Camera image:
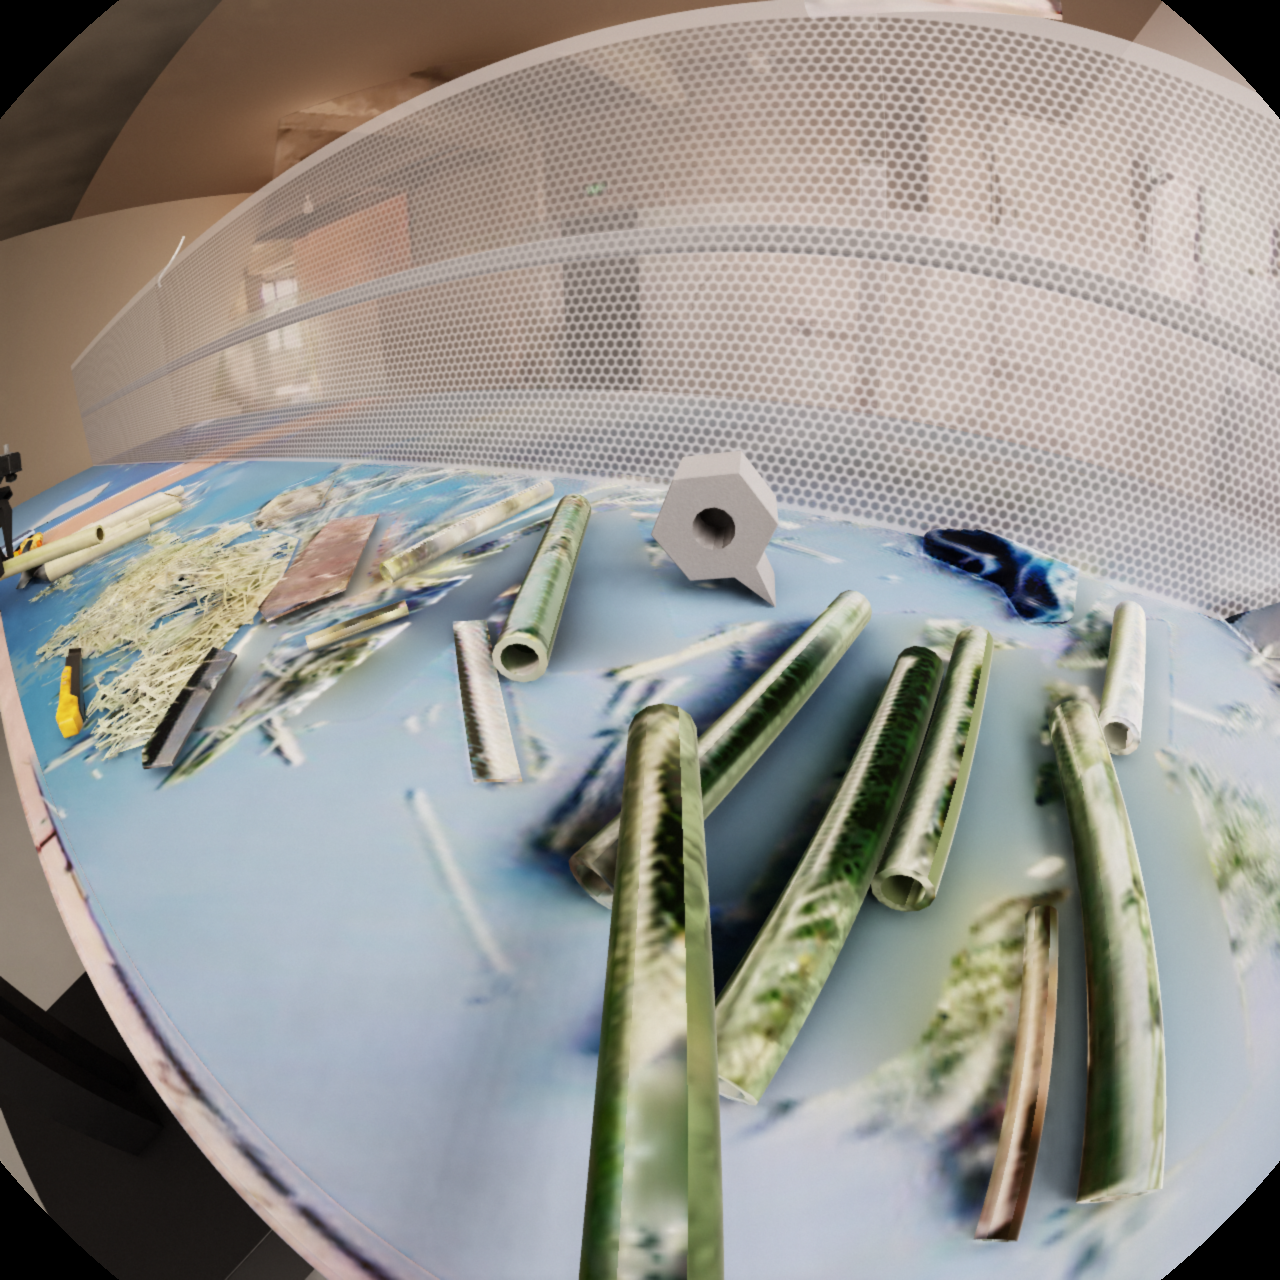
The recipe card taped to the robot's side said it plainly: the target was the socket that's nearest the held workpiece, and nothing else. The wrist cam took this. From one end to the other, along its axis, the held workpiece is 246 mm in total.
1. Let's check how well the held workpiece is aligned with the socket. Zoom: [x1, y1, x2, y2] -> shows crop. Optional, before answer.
[390, 450, 930, 990]
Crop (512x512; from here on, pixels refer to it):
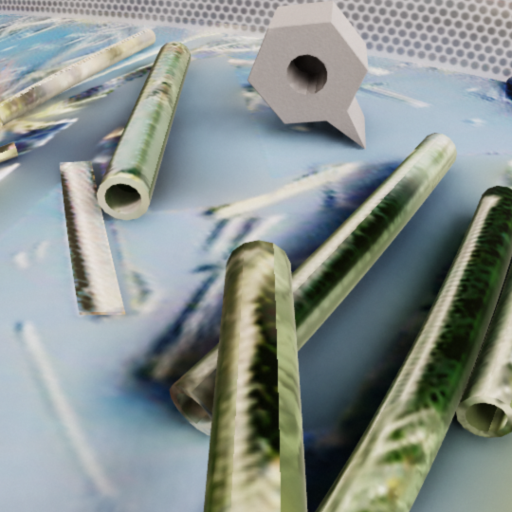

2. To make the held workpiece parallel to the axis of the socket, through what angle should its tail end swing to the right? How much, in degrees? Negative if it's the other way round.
-7.5

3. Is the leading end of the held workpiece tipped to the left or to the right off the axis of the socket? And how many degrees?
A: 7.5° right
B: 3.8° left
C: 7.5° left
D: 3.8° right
C

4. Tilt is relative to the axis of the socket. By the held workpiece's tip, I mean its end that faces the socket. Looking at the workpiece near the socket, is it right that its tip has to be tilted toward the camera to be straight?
Yes

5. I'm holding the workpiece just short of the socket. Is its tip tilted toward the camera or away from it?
Away from the camera.

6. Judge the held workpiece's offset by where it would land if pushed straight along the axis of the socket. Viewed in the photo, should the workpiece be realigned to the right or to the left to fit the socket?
Right

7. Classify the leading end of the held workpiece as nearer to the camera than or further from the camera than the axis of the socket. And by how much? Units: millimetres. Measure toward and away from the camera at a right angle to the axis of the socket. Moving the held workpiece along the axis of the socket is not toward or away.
Further, 6 mm

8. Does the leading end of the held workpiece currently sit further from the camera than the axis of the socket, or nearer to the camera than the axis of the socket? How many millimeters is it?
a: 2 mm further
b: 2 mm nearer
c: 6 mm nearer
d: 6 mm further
d

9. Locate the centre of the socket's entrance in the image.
[306, 74]

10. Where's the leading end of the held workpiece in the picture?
[258, 268]

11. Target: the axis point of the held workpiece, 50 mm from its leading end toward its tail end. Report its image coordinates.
[257, 364]

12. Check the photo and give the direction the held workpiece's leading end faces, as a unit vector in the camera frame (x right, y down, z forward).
[0.03, -0.44, 0.90]

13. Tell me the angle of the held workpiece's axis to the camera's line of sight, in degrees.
35.8°

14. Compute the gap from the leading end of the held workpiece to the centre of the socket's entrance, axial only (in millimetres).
180 mm

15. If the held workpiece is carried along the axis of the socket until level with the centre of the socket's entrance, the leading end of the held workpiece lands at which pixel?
[299, 81]

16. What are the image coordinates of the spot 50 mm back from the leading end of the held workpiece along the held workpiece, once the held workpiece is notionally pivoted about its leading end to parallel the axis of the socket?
[233, 375]
